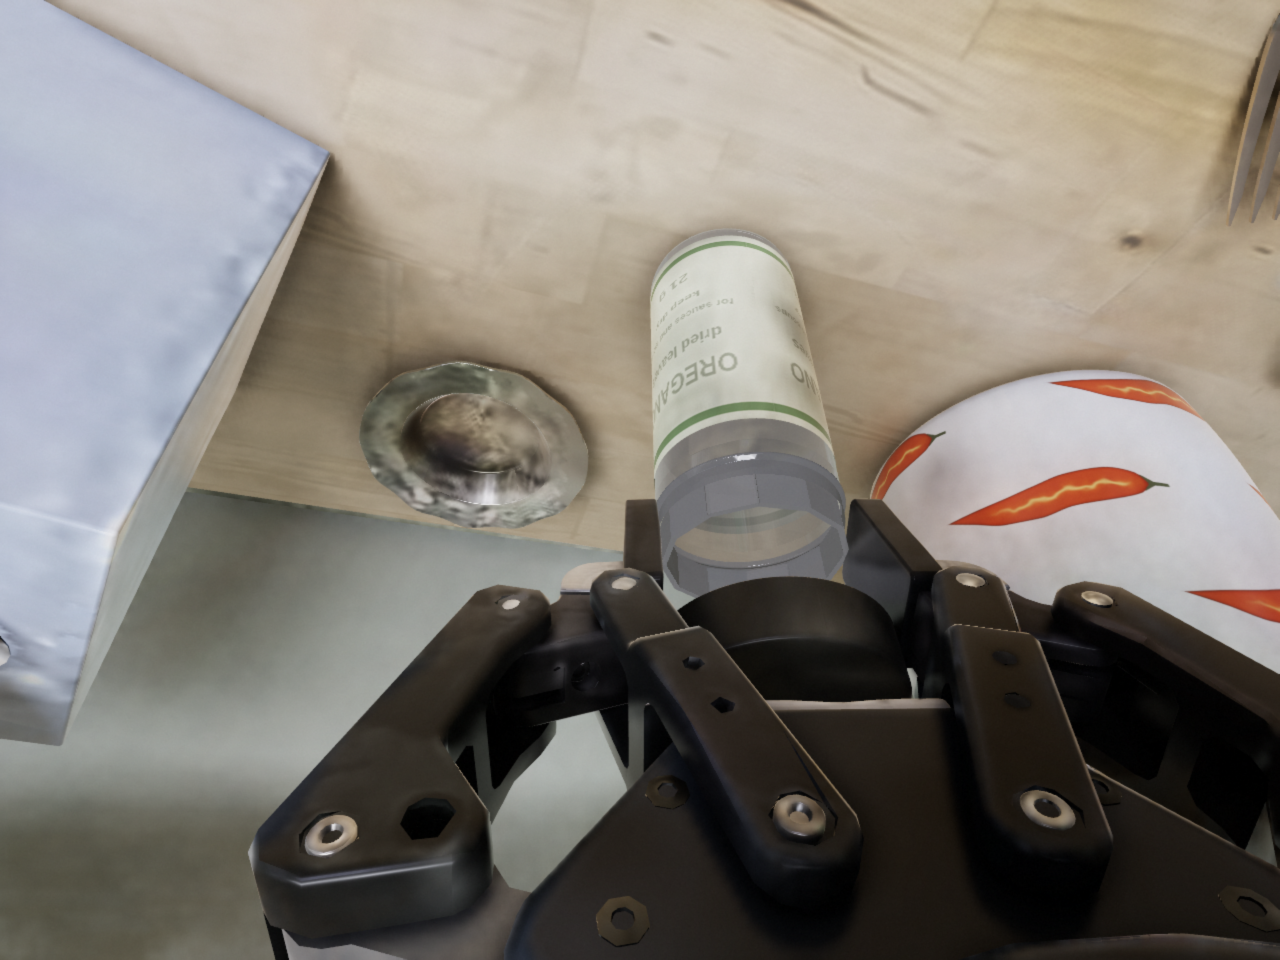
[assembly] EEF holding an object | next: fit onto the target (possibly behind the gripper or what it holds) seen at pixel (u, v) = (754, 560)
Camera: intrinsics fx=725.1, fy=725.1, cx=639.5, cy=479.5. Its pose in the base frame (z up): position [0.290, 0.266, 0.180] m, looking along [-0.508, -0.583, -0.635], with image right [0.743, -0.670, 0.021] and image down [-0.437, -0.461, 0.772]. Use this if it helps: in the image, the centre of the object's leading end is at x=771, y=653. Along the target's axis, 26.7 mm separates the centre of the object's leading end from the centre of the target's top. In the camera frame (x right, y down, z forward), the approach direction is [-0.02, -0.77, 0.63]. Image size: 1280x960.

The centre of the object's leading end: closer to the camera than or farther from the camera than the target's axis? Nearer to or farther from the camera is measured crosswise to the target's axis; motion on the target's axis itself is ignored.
Closer

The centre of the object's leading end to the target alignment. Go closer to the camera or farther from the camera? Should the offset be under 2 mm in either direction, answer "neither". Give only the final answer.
Farther

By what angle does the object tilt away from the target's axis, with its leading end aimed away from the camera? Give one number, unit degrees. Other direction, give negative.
+7

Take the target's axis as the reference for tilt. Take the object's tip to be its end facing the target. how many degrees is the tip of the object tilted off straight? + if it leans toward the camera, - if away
-7°

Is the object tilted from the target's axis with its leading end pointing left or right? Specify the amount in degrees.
2° left

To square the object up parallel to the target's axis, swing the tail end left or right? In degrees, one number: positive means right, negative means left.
-2

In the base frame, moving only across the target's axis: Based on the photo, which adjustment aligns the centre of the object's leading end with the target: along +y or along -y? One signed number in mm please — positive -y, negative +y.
+4.7

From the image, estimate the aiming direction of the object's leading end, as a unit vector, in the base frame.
[-0.09, -0.10, -0.99]

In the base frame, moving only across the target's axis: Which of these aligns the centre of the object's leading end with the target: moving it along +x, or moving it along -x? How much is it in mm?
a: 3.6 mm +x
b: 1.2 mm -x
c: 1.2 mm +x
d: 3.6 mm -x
d

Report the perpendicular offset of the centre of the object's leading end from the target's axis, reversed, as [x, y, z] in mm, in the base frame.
[-3.6, -4.7, 0.0]

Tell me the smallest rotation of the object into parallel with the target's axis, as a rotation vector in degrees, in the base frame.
[6, -5, 0]

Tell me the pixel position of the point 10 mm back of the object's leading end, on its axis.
x=778, y=696

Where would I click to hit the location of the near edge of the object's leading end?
x=759, y=577

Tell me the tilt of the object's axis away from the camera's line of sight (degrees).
57

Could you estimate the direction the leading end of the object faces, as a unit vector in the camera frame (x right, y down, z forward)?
[-0.02, -0.68, 0.73]

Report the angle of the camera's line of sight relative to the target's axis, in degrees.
58

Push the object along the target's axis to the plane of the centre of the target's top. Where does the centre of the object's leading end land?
x=755, y=546

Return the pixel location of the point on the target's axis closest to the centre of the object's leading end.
x=769, y=665

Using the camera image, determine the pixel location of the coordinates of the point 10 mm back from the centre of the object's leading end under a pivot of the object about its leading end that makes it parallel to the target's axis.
x=777, y=699

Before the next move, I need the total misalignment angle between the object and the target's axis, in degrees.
8
